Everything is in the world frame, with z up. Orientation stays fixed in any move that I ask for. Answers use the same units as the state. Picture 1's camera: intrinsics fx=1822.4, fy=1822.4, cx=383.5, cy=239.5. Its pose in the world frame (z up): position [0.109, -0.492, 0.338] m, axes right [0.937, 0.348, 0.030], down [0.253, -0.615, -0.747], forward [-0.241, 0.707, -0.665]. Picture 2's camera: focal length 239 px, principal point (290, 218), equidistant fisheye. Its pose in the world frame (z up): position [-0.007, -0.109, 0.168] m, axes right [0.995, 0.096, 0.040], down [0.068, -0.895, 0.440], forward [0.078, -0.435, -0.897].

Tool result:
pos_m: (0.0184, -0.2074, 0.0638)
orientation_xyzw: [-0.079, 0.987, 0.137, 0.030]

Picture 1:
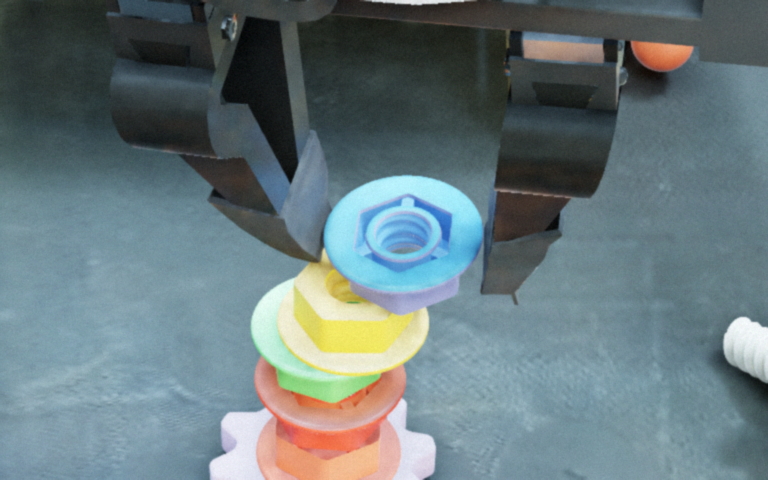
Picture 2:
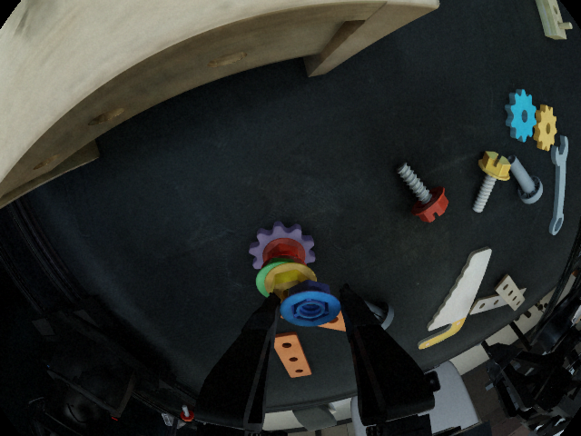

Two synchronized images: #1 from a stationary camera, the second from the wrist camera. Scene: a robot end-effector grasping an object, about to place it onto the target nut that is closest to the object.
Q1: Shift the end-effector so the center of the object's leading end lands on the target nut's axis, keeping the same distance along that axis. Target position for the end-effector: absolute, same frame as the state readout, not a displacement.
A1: (0.0080, -0.2124, 0.0638)
